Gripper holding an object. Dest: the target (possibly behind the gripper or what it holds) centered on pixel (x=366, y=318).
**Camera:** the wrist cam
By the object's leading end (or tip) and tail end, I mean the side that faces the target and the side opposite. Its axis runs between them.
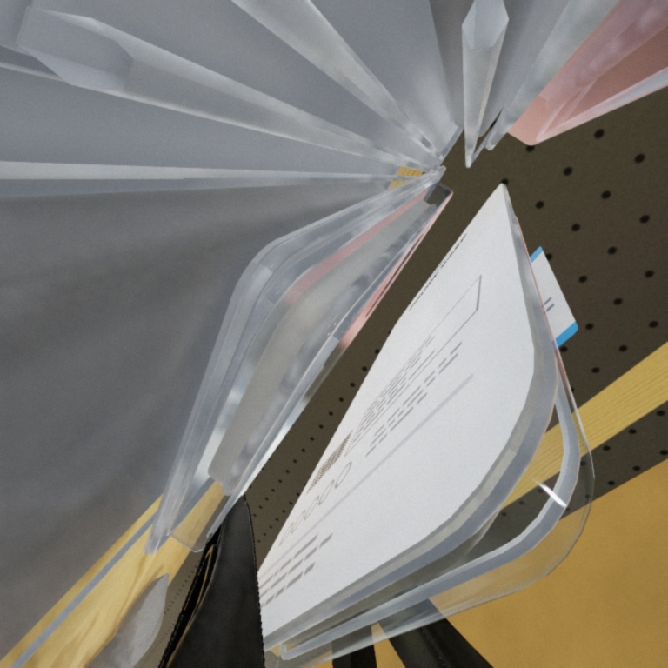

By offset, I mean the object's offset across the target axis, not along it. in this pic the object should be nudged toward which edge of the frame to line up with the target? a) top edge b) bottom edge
b

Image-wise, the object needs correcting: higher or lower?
Lower
